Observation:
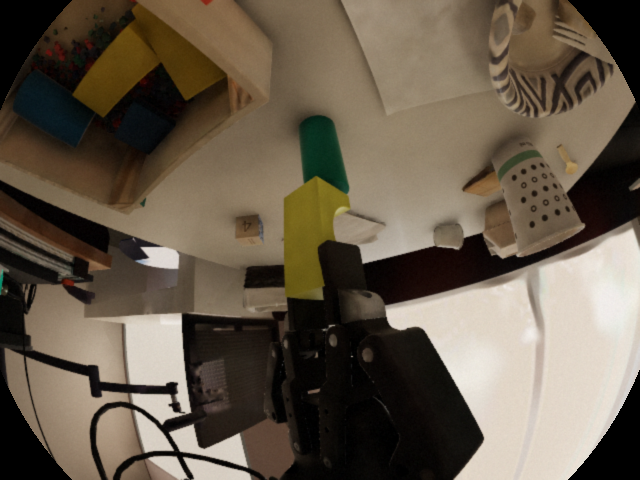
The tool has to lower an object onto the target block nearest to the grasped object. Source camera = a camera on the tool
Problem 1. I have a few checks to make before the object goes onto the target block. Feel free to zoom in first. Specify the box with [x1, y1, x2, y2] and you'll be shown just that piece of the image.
[250, 150, 430, 330]
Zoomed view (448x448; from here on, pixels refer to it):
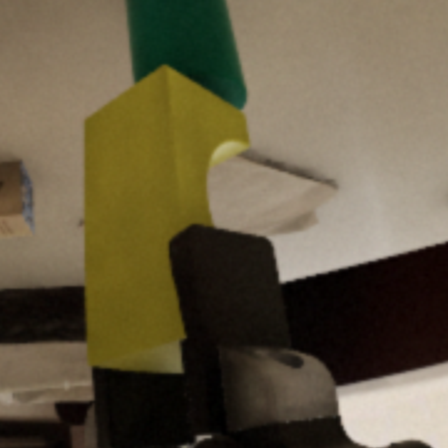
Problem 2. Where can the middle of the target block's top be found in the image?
[192, 106]
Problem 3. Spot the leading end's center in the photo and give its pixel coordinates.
[164, 116]
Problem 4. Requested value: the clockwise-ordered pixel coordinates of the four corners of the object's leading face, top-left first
[82, 121], [165, 63], [246, 113], [164, 158]
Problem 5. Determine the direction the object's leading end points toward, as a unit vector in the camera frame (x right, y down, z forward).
[-0.08, -0.91, 0.42]
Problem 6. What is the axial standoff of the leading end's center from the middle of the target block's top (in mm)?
3.4
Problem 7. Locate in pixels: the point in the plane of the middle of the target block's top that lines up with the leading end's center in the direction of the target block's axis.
[163, 104]
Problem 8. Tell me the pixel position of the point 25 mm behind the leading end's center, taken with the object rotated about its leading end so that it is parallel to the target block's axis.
[177, 209]
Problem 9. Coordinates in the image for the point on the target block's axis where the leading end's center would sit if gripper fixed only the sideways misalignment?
[194, 117]
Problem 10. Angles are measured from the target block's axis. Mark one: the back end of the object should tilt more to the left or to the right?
right
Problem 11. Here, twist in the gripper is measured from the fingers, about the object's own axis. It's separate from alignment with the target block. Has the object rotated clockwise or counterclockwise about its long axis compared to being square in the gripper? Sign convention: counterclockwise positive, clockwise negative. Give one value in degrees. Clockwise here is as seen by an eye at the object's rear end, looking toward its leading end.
-12.2
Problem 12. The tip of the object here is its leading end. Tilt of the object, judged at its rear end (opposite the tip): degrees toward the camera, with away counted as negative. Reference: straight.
4.2°
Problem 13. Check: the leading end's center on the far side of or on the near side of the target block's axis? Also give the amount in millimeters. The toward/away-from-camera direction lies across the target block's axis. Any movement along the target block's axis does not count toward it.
2.6 mm to the near side
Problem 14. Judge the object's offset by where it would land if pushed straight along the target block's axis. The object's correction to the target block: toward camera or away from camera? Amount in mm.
Away from camera, 2.6 mm.
